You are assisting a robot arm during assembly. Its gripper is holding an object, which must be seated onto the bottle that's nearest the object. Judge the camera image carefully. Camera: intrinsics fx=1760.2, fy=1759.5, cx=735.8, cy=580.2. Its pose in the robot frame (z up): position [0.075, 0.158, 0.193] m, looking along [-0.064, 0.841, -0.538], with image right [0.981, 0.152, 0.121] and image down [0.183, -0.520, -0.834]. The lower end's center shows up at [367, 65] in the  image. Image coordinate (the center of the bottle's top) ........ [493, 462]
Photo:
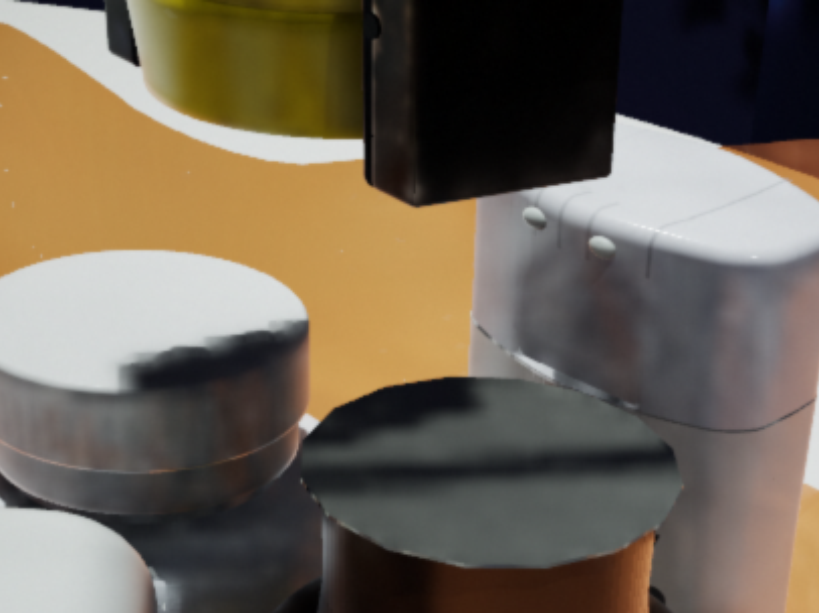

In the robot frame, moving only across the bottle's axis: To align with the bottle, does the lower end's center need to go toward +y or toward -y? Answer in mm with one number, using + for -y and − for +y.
10.3
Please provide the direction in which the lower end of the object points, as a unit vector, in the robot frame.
[0.09, 0.02, -1.00]
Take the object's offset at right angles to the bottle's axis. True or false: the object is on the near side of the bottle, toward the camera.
False
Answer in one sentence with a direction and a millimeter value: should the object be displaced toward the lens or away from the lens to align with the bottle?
It should be displaced 14.5 mm toward the lens.
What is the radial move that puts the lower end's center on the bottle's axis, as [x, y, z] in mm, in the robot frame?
[16.4, -10.3, 0.0]
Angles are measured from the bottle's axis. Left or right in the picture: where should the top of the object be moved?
Right
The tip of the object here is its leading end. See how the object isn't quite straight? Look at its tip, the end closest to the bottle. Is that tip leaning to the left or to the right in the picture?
Right
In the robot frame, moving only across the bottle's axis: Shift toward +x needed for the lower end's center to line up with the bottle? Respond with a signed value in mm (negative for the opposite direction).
16.4
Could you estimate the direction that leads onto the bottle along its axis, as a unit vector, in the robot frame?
[0.00, 0.00, -1.00]
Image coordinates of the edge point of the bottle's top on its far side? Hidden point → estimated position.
[490, 376]
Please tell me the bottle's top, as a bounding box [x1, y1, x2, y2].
[300, 376, 681, 565]
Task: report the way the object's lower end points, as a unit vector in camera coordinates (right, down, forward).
[-0.03, 0.83, 0.55]
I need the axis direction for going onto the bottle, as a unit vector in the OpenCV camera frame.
[-0.12, 0.83, 0.54]
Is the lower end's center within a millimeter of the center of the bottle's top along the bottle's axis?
No
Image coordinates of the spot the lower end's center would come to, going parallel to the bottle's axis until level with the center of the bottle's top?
[364, 387]
